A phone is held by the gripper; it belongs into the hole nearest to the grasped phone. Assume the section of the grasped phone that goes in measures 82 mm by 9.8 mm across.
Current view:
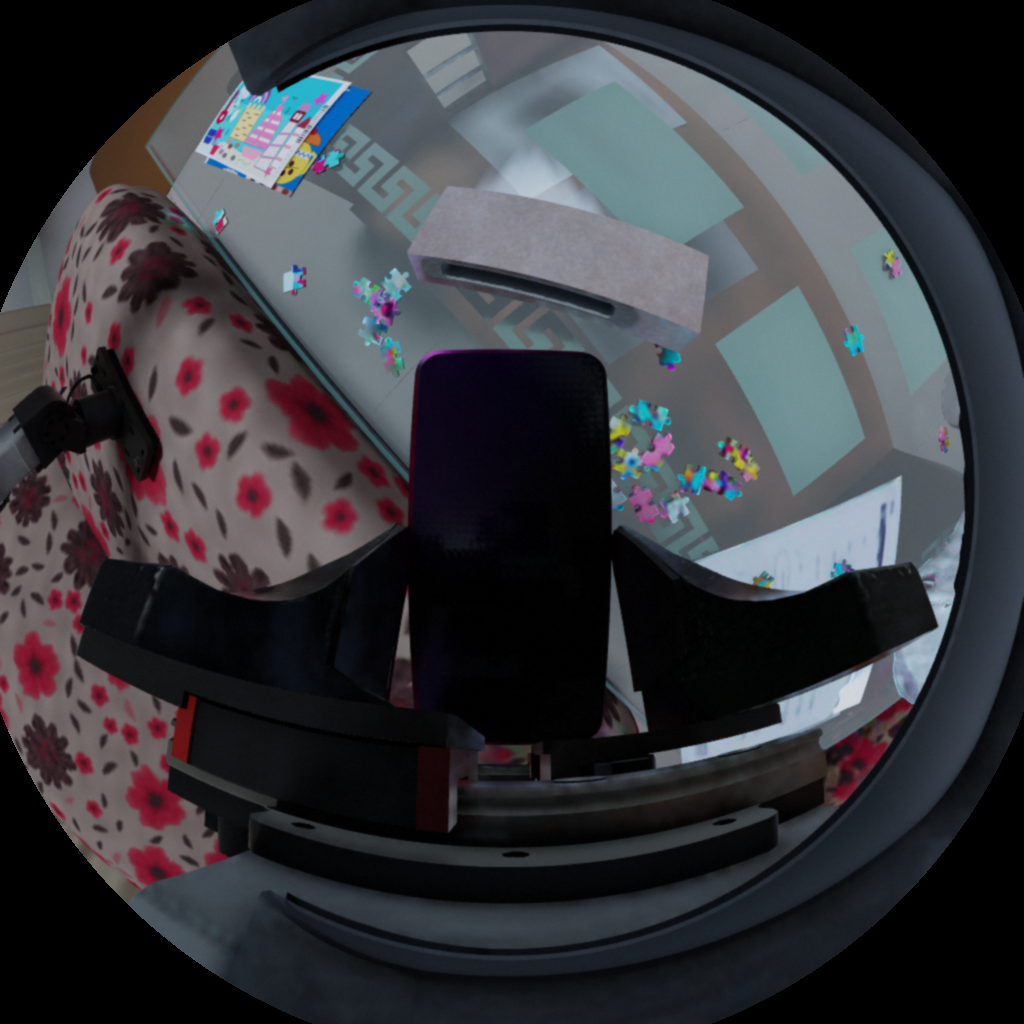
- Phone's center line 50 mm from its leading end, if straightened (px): (475, 458)
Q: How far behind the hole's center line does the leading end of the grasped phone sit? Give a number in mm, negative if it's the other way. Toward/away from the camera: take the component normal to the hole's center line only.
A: -0.9
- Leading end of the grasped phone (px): (511, 351)
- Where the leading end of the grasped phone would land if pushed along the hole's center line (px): (534, 289)
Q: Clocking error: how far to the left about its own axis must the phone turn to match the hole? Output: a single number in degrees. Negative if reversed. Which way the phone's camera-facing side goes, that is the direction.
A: 1
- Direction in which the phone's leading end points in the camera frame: [0.01, -1.00, 0.04]
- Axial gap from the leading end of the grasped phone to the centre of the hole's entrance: 35.5 mm
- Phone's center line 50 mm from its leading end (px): (510, 463)
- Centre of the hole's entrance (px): (525, 287)
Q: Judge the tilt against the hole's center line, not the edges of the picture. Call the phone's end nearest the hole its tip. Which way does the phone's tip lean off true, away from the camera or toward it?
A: Away
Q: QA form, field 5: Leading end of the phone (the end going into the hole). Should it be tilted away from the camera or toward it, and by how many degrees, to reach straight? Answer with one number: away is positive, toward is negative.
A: -4°
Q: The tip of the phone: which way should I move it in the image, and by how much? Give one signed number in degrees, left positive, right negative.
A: -16°
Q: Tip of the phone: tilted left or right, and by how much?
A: Left by 16°
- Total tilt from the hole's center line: 17°
